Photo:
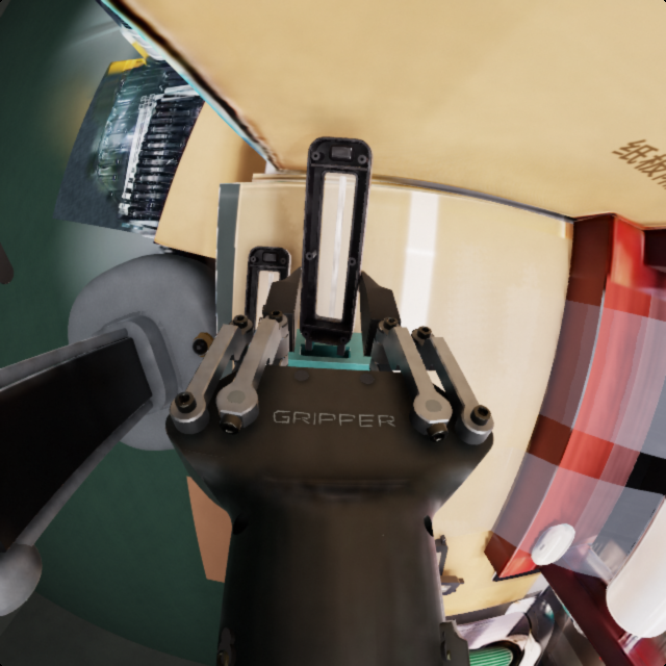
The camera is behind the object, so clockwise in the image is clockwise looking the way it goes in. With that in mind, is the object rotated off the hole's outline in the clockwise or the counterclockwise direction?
It's rotated off in the clockwise direction.
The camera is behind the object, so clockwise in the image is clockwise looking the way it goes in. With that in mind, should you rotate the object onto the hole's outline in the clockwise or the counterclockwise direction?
Rotate it in the counterclockwise direction.
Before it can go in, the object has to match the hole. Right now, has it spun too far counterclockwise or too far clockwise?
clockwise
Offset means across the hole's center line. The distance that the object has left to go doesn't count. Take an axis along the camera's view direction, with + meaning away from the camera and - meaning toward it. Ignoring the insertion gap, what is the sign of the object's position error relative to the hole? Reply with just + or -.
-
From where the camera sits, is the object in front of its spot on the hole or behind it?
in front
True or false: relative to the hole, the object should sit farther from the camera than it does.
True
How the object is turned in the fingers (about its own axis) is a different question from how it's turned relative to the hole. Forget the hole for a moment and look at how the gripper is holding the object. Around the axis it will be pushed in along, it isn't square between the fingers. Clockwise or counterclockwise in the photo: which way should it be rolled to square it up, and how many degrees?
counterclockwise, 12 degrees
